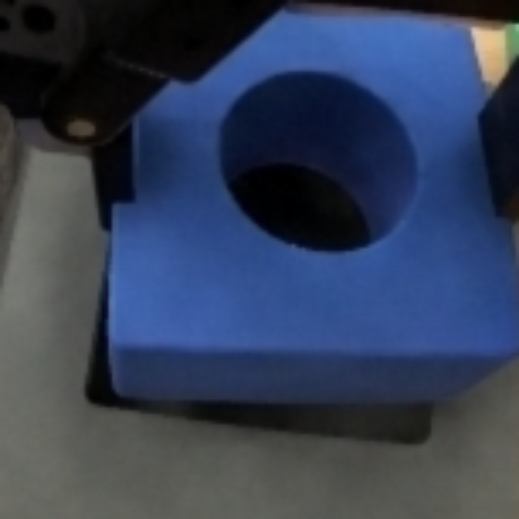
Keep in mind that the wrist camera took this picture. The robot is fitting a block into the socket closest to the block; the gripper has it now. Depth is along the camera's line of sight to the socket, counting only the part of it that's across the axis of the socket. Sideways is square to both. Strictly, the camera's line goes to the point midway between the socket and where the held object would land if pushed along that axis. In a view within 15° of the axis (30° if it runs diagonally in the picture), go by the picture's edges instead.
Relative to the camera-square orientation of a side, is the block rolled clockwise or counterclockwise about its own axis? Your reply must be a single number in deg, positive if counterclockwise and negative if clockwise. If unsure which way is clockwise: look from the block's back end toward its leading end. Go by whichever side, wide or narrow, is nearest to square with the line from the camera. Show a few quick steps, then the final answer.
Across its leading end, its midline runs from (119, 234) to (443, 244)
Square to the camera, that would run from (134, 178) to (438, 302)
So it's rolled about 22° counterclockwise
=> 22
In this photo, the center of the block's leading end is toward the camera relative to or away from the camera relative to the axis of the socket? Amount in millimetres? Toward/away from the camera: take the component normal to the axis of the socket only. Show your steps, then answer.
Leading end at (286, 239), socket at (277, 260)
Gap along the axis ≈ 2.0 mm
Pushed straight in, it lands at (285, 242)
Its miss has a component of 19.6 px away from the camera
Scale that way ≈ 4.02 px/mm
Offset = 19.6 / 4.02 = 4.9 mm
=> Away, 4.9 mm
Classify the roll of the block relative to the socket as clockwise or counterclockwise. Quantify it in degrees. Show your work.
Across its leading end, its midline runs from (119, 234) to (443, 244)
Matched to the socket, that would run from (121, 217) to (444, 261)
So it's rolled about 6° counterclockwise
=> Counterclockwise, 6°
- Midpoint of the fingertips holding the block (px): (300, 208)
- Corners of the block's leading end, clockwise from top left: (125, 94), (423, 108), (458, 403), (111, 399)
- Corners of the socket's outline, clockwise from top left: (133, 95), (436, 138), (431, 447), (80, 403)
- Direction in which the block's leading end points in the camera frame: [0.03, 0.39, 0.92]
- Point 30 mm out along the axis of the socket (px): (300, 205)
